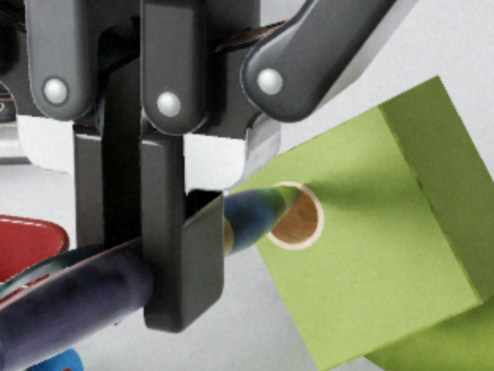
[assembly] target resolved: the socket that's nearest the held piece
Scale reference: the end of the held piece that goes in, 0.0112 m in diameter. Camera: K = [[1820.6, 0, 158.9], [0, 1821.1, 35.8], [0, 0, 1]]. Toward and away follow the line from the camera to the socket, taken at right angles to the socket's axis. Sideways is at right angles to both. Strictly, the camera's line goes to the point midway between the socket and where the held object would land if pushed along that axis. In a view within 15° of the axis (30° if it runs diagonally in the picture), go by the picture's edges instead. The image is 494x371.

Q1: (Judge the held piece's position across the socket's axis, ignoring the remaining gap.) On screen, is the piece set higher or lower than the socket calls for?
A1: higher
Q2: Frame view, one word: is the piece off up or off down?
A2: up
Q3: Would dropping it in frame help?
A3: Yes
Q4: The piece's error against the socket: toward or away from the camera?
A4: Toward
